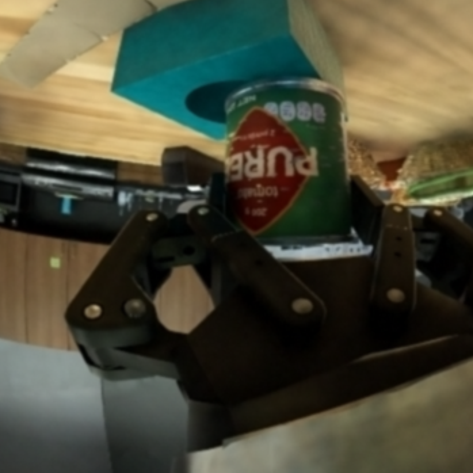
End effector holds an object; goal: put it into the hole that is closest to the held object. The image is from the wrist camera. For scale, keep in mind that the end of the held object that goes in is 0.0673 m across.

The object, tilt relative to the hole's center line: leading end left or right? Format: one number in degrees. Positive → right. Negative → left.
-1

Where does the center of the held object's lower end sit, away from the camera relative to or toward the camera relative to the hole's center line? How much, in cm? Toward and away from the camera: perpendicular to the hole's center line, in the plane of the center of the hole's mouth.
Toward, 0.76 cm

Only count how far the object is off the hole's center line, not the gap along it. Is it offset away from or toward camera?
Toward
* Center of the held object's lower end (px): (284, 104)
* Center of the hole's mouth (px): (242, 106)
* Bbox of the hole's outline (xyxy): [184, 80, 300, 125]
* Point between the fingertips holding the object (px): (284, 184)
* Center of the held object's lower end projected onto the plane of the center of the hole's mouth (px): (284, 101)
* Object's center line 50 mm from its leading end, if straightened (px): (285, 194)
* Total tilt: 1 degree
